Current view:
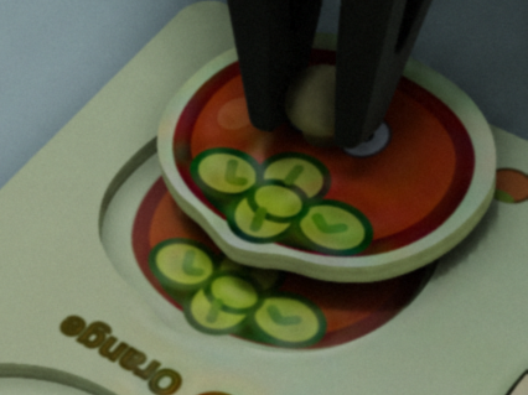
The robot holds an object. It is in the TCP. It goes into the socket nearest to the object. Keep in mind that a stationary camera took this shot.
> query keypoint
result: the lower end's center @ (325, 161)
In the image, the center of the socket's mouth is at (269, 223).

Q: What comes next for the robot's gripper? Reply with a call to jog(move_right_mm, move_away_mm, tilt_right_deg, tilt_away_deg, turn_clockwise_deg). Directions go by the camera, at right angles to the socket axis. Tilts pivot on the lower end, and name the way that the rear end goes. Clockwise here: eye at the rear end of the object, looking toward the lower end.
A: jog(-9.7, -7.0, 0, 1, 0)
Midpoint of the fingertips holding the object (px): (314, 130)
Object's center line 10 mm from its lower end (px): (322, 119)
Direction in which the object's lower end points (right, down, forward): [0.13, 0.69, 0.72]
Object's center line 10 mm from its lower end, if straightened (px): (321, 119)
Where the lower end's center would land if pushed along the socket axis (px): (326, 185)
